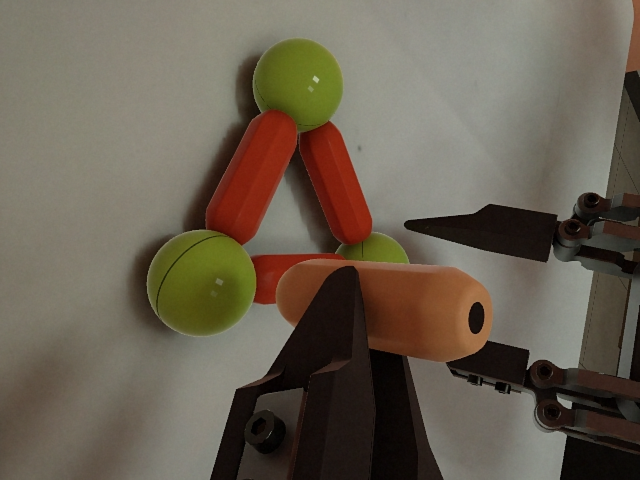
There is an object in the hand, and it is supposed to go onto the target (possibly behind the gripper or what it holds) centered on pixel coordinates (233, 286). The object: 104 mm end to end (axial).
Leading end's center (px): (231, 285)
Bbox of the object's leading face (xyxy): [196, 244, 263, 330]
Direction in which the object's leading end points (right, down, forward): [-0.71, -0.02, 0.71]
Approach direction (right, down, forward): [-0.70, 0.00, 0.72]
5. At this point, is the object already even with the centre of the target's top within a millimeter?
No
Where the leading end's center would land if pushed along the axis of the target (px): (222, 284)
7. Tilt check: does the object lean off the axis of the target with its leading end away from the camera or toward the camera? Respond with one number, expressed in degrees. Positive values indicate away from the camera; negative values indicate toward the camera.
-1
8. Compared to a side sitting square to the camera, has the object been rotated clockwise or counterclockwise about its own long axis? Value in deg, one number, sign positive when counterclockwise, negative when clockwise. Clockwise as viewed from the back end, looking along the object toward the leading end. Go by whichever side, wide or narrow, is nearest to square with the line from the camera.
19
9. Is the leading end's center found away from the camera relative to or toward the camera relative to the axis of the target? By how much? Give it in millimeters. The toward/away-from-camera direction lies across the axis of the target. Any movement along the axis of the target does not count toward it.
Toward, 4.1 mm
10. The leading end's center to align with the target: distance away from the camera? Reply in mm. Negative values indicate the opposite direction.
4.1
